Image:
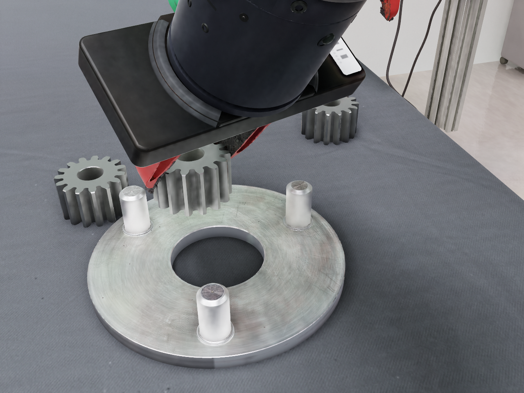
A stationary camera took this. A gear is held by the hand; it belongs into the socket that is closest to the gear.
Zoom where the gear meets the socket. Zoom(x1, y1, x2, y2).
zoom(90, 110, 300, 320)
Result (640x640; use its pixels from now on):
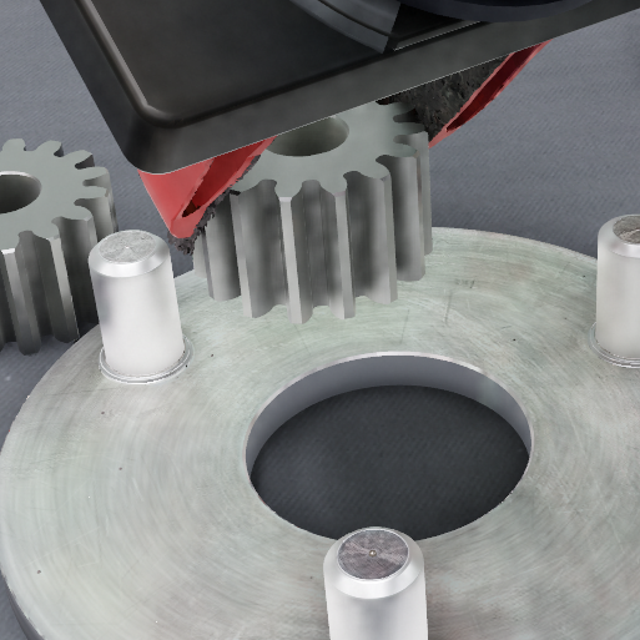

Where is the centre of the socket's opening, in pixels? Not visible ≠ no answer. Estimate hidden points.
(389,441)

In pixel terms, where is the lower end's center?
(314,255)

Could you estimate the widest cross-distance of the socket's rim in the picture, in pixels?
283 px

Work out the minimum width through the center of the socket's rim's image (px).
187 px

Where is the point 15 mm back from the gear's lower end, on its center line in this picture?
(307,184)

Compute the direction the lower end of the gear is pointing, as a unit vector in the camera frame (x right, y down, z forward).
[0.00, 0.83, 0.56]

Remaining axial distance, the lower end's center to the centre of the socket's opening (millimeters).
25.8 mm

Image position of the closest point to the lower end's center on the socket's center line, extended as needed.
(381,325)

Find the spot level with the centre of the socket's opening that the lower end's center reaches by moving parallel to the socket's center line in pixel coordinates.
(324,368)

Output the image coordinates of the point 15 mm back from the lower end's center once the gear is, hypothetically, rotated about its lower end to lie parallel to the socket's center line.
(307,184)

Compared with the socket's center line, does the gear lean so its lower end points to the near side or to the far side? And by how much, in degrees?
Near side, 1°

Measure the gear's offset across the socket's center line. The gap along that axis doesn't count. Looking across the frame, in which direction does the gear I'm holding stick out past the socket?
To the left.

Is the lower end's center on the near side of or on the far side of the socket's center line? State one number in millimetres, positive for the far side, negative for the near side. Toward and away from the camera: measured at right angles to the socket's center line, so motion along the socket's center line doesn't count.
22.4

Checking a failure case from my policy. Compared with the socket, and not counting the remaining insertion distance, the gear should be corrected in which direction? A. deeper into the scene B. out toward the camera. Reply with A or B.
B
